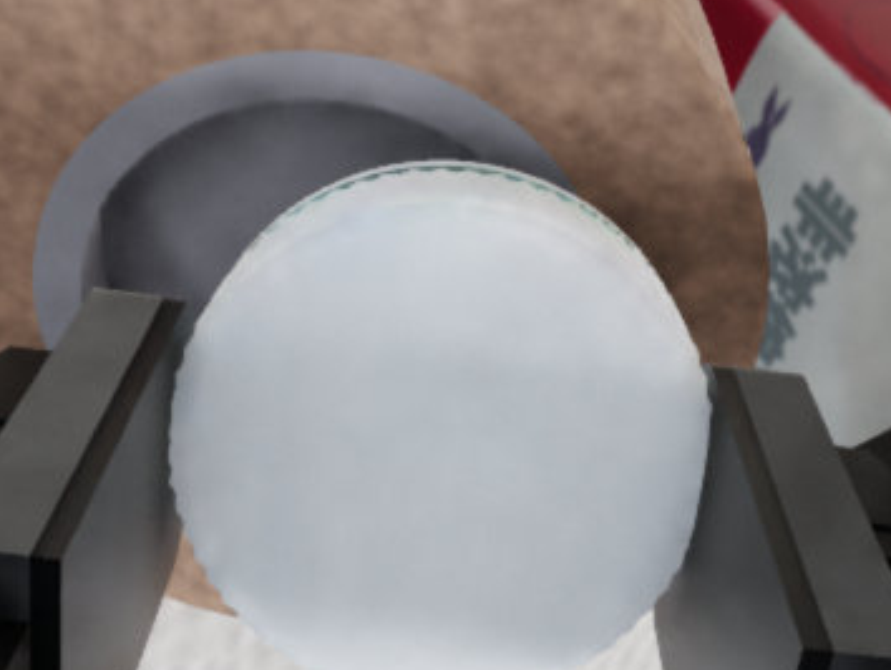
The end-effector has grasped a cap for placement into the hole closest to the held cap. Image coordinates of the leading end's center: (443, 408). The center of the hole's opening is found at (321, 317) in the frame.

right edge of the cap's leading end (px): (691, 430)
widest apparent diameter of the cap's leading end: 494 px
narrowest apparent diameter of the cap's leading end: 470 px
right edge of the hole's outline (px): (559, 337)
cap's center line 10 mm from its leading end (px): (441, 451)
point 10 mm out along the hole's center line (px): (311, 389)
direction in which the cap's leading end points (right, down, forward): [0.02, -0.30, 0.95]
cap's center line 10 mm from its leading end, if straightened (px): (441, 492)
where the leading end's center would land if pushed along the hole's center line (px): (445, 321)
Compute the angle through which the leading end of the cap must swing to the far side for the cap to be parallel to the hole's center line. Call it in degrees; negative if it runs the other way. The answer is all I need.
-19
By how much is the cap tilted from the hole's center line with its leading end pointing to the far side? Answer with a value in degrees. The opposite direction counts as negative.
19
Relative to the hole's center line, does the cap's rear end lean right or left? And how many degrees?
left, 2°
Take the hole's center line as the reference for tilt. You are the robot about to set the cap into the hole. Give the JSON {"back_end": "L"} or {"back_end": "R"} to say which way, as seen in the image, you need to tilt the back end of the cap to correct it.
{"back_end": "R"}
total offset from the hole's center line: 10.3 mm
